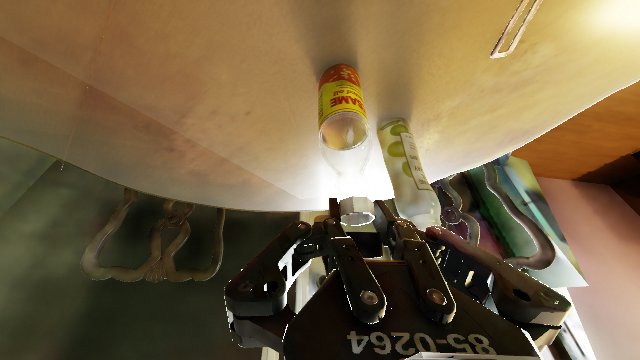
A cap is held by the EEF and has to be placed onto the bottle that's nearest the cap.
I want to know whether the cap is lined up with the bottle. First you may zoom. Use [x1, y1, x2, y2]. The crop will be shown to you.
[300, 180, 400, 280]
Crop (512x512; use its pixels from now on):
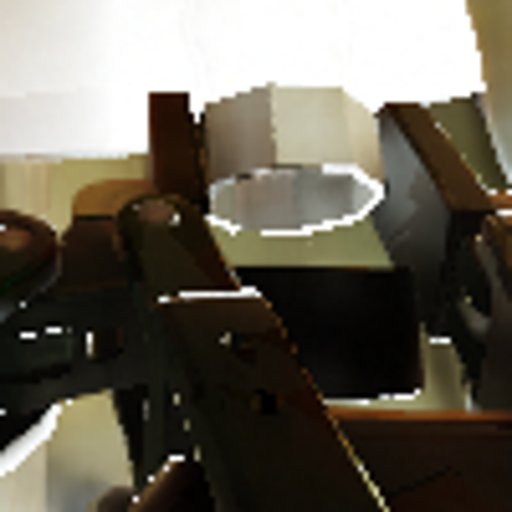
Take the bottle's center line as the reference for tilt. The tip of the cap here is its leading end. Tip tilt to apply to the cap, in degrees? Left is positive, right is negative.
+5°
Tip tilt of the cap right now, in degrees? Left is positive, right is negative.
-5°
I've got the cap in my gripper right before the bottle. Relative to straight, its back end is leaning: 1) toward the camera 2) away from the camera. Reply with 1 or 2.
2
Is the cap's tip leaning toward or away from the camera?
It's leaning toward the camera.
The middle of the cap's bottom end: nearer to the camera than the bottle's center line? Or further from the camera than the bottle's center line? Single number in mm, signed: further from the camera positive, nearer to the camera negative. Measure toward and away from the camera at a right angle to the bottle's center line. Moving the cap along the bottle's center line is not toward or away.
0.1
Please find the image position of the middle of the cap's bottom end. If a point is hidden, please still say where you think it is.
(296,265)
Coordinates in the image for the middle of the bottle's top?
(290,201)
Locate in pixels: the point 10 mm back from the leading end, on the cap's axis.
(298,333)
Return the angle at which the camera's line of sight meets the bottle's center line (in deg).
69
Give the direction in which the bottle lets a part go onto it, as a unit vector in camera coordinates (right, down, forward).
[-0.01, -0.84, 0.55]
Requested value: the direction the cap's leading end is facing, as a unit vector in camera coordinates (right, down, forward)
[0.01, -0.96, 0.26]
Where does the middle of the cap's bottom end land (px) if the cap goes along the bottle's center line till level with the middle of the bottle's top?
(288,202)
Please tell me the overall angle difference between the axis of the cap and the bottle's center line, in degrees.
18
